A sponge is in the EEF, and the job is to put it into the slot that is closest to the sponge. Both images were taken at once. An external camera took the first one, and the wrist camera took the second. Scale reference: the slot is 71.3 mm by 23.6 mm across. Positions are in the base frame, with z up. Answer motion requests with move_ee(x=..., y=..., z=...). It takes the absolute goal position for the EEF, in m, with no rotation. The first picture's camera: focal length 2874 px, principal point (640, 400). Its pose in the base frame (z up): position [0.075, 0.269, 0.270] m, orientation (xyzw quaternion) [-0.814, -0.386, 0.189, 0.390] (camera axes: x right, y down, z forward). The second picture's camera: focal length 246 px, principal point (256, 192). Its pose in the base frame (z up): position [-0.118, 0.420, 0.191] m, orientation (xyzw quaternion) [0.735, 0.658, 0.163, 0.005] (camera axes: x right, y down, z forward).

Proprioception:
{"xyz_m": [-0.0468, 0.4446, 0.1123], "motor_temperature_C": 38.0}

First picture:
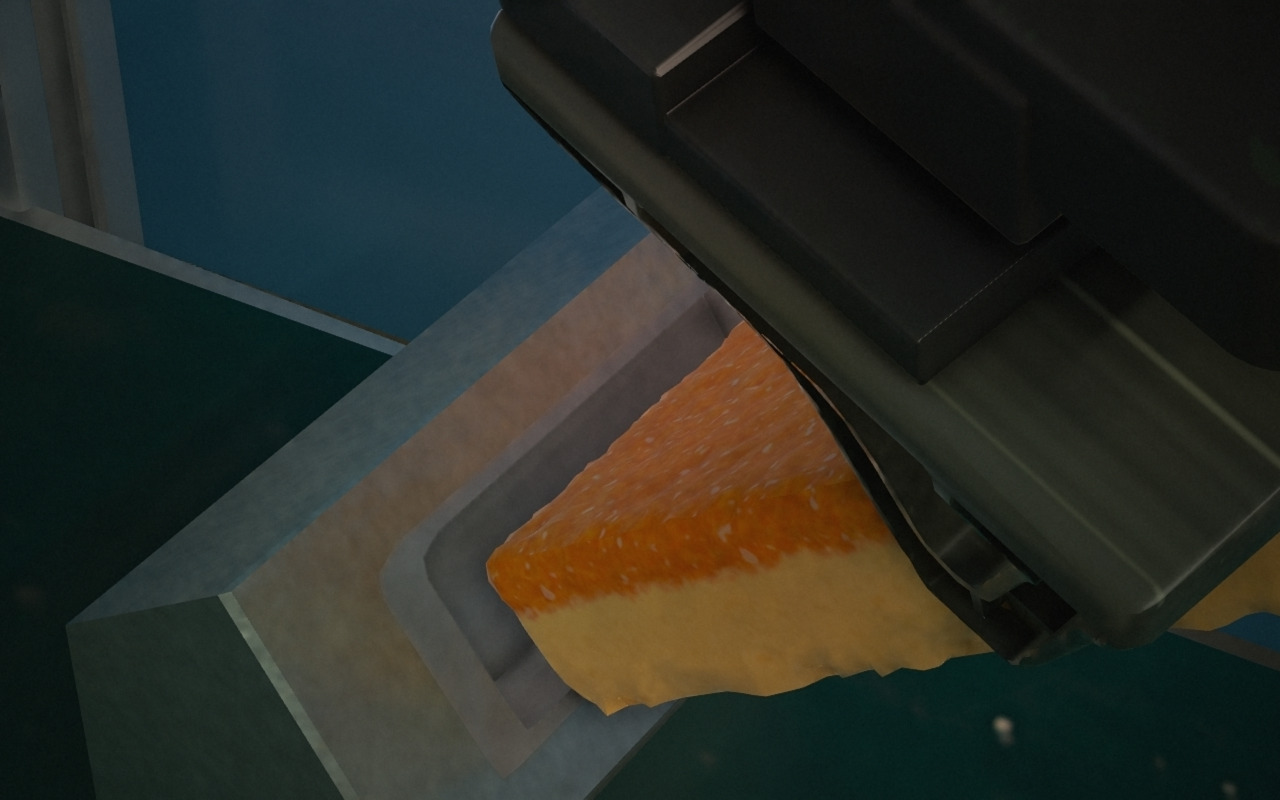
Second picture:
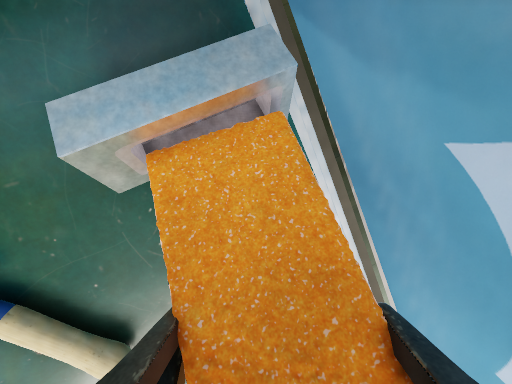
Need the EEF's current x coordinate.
-0.0468 m

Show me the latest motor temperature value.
38.0 C

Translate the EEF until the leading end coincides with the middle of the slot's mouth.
move_ee(x=-0.0518, y=0.4396, z=0.1109)
